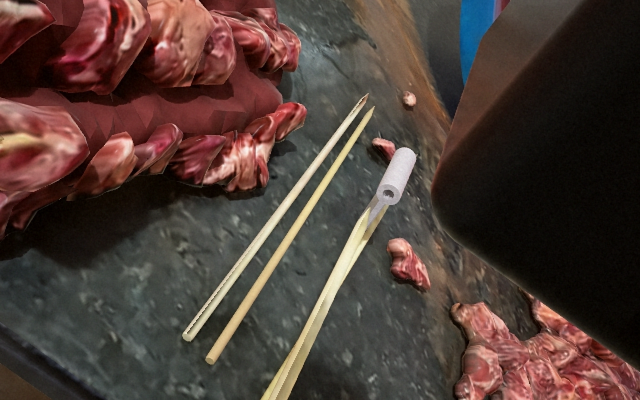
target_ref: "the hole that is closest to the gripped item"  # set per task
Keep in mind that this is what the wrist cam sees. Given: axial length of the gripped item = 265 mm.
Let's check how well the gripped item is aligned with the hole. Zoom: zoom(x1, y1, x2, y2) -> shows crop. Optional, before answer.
zoom(330, 150, 450, 270)
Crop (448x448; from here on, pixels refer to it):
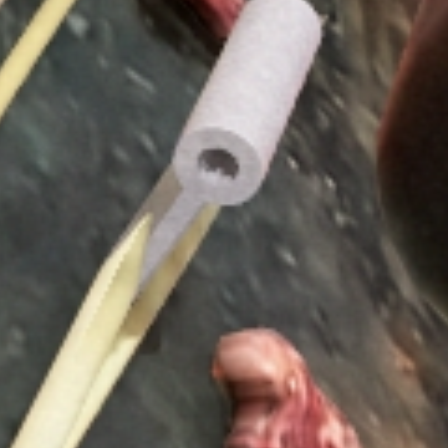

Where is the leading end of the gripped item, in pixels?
(149, 215)

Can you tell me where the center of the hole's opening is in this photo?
(217, 167)

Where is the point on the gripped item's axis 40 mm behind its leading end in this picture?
(61, 397)

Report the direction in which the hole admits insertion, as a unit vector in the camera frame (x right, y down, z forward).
[0.32, -0.52, 0.79]

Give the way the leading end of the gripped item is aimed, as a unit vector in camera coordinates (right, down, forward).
[0.30, -0.47, 0.83]

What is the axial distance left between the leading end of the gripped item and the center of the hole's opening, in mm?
18.0 mm

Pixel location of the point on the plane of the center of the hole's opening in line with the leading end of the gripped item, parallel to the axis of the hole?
(186, 138)

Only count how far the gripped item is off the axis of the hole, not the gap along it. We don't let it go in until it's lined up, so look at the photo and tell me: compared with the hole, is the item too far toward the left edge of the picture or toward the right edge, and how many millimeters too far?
Toward the left edge, 5.1 mm

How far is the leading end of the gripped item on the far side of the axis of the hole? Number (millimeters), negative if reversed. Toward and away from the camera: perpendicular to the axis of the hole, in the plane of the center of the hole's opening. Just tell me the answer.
-1.9

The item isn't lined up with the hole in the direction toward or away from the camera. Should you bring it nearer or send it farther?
Farther

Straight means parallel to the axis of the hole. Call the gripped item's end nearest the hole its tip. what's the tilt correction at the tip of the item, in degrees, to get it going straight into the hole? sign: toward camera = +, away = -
+4°

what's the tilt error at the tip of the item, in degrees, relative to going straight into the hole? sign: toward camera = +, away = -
-4°
